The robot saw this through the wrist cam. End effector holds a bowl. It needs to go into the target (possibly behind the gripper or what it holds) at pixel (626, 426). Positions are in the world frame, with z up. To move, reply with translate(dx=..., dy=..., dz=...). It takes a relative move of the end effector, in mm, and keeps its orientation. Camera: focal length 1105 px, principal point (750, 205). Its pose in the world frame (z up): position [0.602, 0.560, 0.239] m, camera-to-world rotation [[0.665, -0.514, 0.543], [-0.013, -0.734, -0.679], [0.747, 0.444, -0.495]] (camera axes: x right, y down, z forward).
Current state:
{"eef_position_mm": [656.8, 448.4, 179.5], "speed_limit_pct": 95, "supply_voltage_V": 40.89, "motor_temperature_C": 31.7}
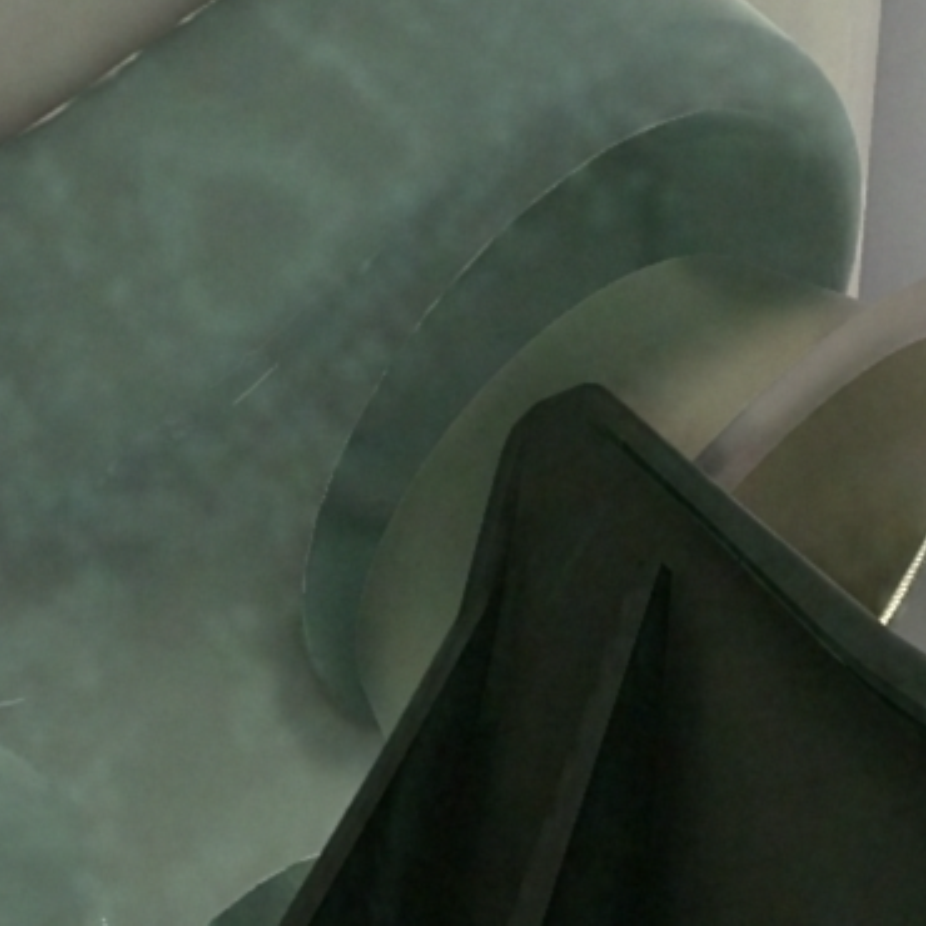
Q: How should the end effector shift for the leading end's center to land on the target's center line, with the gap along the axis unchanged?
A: translate(dx=10.9, dy=3.4, dz=0.0)

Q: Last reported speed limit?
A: 95%
